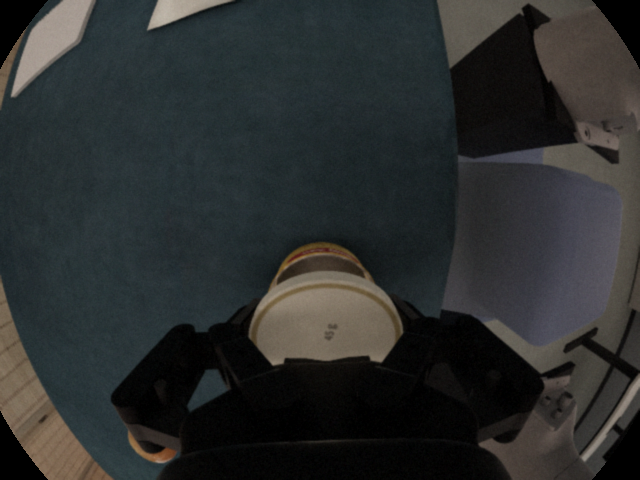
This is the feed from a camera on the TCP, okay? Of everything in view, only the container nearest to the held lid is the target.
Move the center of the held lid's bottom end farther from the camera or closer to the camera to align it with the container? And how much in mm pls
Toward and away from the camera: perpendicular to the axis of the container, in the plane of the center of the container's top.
closer, 0.3 mm
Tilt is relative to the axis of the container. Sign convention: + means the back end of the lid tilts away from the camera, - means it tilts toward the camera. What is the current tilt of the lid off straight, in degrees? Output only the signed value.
+8
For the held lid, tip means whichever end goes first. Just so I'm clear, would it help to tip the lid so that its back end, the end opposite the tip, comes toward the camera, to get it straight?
Yes
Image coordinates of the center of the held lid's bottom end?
(325, 336)
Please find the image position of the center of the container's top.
(323, 307)
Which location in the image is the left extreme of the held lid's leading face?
(254, 339)
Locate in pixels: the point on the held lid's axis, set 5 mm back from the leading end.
(326, 343)
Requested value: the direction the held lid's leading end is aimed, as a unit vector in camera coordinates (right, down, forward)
[-0.01, -0.32, 0.95]
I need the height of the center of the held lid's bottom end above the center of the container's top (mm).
34.2 mm
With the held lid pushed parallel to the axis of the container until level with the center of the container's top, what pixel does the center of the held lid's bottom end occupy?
(323, 308)
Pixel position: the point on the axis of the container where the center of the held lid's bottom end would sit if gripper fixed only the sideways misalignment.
(325, 336)
